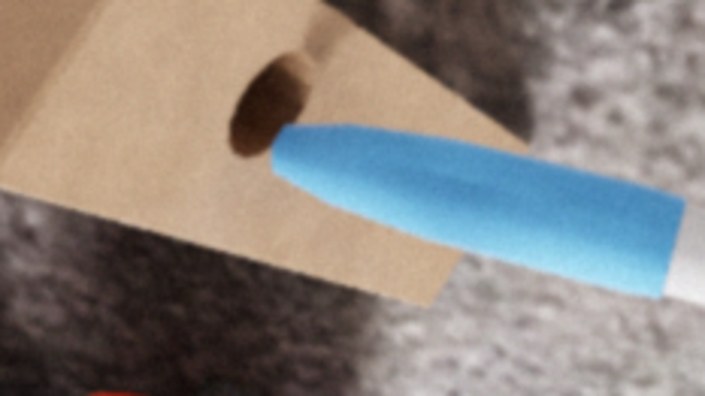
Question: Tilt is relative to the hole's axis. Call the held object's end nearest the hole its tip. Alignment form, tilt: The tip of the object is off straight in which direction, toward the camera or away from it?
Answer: The tip is off straight by 10° toward the camera.
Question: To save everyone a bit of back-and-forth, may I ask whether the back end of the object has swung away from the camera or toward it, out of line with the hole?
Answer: Away
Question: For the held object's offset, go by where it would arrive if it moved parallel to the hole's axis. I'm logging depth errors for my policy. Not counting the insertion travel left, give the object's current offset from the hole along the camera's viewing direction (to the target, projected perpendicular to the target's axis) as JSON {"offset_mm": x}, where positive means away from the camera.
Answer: {"offset_mm": 2.1}
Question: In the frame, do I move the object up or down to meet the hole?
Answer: up
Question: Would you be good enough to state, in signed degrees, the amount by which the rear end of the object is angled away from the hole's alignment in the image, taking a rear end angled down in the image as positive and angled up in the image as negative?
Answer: -17°
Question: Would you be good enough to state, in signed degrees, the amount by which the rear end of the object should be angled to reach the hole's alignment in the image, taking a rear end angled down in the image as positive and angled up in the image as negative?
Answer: +17°
